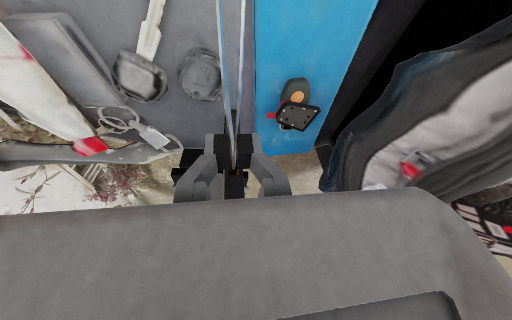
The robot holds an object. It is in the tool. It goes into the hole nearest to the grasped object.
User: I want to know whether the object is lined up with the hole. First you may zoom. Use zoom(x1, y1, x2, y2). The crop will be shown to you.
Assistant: zoom(190, 100, 290, 200)
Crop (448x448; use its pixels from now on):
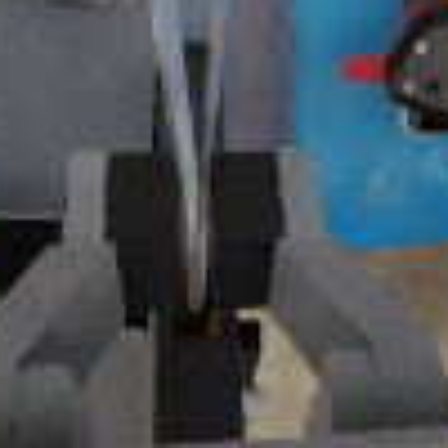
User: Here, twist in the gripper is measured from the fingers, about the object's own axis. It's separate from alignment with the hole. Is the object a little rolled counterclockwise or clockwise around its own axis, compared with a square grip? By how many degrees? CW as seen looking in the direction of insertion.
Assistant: Unclear from this view: somewhere between 32 deg clockwise and 3 deg clockwise. I'd look again from closer, or from another side.
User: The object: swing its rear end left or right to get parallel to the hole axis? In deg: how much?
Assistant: right, 5 deg
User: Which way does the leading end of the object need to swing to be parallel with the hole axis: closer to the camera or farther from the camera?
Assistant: closer
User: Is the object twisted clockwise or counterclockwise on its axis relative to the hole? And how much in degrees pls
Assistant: Hard to tell from this view: somewhere between 22 deg clockwise and 7 deg counterclockwise. I'd look again from closer, or from another side.
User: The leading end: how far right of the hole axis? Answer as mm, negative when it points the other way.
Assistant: 0
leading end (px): [198, 299]
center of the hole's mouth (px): [196, 303]
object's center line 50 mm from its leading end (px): [193, 101]
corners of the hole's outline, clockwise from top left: [173, 272], [218, 274], [221, 336], [173, 335]
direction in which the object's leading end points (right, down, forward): [-0.10, 0.54, 0.84]
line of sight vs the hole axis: 34 deg
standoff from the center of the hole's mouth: 2 mm
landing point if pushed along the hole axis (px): [197, 304]
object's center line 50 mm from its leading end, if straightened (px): [232, 85]
